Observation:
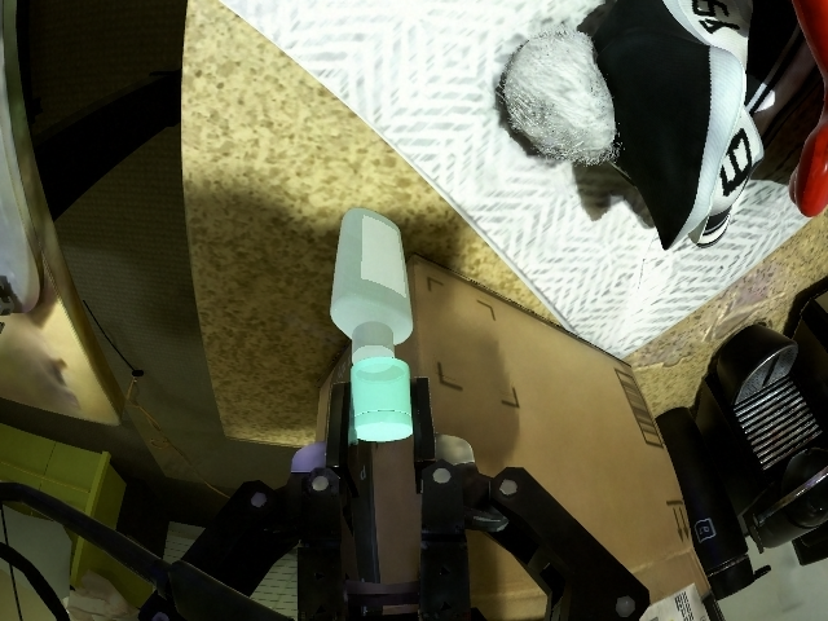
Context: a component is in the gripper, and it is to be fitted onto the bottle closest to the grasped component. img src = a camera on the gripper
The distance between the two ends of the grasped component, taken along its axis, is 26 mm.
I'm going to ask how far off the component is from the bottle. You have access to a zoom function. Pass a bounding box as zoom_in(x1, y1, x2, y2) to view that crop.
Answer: zoom_in(290, 300, 460, 470)
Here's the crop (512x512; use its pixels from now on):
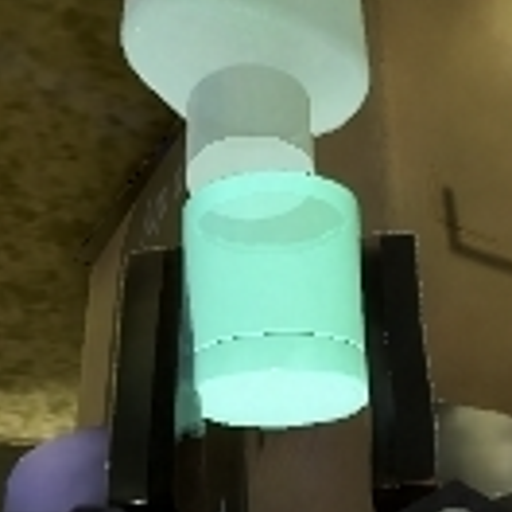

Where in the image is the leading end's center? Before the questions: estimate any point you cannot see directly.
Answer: (270, 210)

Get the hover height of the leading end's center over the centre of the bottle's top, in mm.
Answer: 8 mm

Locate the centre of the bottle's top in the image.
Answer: (250, 178)

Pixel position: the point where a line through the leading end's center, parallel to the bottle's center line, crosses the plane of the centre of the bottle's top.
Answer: (269, 161)

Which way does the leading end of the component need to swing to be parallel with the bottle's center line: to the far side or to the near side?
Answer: Far side

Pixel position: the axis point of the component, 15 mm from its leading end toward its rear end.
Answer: (275, 320)

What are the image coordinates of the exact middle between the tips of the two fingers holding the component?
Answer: (275, 294)

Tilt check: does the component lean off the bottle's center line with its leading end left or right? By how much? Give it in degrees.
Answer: 0°

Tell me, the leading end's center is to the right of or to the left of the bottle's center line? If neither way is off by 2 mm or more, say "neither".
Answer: Right

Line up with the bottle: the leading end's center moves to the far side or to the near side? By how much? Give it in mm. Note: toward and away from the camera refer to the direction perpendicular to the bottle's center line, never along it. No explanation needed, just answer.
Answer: Far side, 4 mm

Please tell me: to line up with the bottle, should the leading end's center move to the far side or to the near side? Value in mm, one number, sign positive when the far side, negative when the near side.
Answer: 4

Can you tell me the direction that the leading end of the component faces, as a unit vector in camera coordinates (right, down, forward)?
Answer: [-0.08, -0.82, 0.57]

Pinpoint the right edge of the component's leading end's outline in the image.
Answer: (358, 207)

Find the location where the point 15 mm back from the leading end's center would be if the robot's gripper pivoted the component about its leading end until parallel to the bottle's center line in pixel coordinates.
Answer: (274, 308)

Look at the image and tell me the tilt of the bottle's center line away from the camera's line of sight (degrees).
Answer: 50°
